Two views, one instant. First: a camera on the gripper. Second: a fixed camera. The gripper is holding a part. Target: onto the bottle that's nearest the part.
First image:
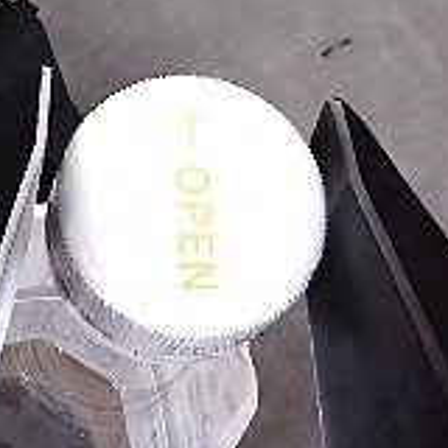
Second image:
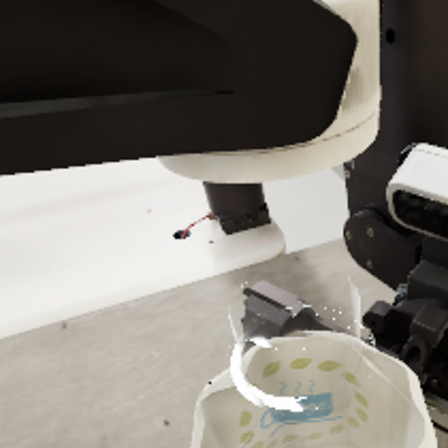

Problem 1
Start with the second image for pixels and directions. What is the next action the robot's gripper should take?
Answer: Tilt the part's rear end 3° toward the viewer, pivoting on its bottom. Then slide it straight on.
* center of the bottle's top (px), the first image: (130, 301)
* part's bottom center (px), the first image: (171, 239)
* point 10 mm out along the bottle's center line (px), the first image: (144, 281)
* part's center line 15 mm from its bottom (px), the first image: (197, 198)
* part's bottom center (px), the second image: (268, 135)
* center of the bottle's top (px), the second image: (294, 302)
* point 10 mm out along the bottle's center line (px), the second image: (288, 257)
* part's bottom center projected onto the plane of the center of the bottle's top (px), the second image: (292, 300)
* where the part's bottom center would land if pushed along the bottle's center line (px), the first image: (125, 305)
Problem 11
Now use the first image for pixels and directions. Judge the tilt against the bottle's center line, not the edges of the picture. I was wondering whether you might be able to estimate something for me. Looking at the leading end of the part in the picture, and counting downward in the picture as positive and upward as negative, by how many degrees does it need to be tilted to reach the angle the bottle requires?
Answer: +2°
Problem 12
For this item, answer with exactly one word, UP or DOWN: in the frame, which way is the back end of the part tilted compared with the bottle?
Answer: DOWN
